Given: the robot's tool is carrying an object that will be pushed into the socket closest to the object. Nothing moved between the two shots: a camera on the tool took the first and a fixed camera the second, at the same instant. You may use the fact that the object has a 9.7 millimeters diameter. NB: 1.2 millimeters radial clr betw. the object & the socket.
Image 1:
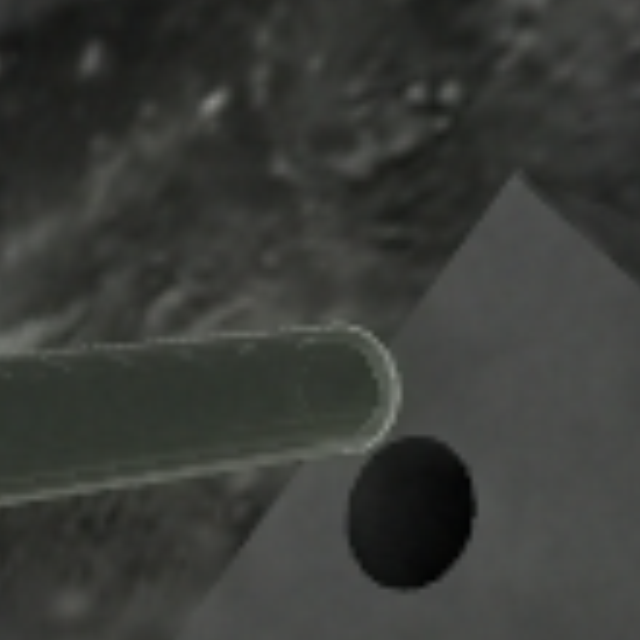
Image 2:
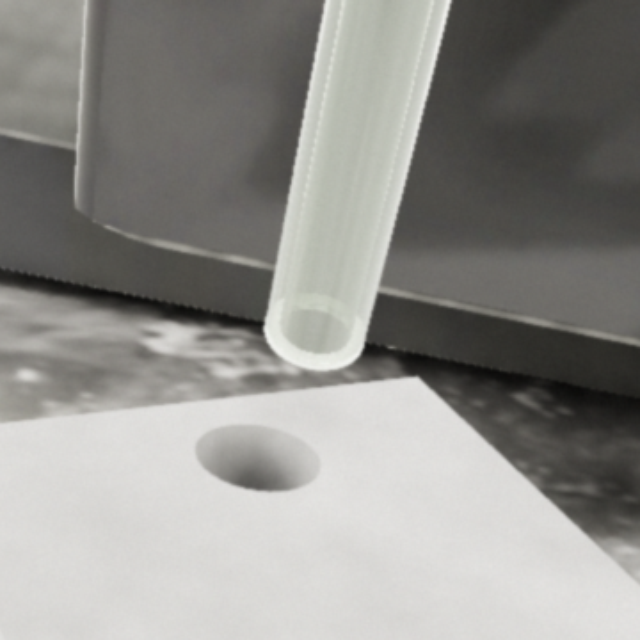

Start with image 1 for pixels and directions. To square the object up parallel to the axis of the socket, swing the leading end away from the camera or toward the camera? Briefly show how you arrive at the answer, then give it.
Leading end at (342, 388)
30 mm back along its center line: (114, 416)
If it were straight, that would be at (77, 300)
The difference has a component of 56.2 px toward the camera
At about 10.39 px/mm, that's 56.2 / 10.39 = 5.4 mm
Its tail end leans asin(5.4 / 30) = 10° that way, so its leading end points away from the camera
=> Toward

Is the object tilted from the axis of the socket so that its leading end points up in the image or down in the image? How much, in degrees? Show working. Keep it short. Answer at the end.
Leading end at (342, 388)
30 mm back along its center line: (114, 416)
If it were straight, that would be at (77, 300)
The difference has a component of 99.7 px down in the image
At about 14.47 px/mm, that's 99.7 / 14.47 = 6.9 mm
Its tail end leans asin(6.9 / 30) = 13° that way, so its leading end points up in the image
=> Up, 13 degrees
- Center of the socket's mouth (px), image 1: (409, 512)
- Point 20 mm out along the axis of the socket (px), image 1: (246, 464)
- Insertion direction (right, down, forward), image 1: [0.73, 0.25, 0.64]
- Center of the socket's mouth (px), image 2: (258, 457)
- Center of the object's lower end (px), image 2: (314, 334)
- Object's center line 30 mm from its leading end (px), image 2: (371, 75)
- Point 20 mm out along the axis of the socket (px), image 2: (290, 269)
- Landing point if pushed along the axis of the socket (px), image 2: (297, 428)
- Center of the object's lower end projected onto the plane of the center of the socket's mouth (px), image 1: (426, 416)

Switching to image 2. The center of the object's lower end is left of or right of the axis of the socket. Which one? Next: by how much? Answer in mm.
Right, 3.2 mm

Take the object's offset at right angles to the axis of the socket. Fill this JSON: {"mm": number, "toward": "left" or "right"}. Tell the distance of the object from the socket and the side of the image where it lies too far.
{"mm": 3.2, "toward": "right"}

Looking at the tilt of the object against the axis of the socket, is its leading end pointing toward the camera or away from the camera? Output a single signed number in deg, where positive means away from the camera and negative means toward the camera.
17

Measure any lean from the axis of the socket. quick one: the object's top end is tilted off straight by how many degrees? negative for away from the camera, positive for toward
+17°
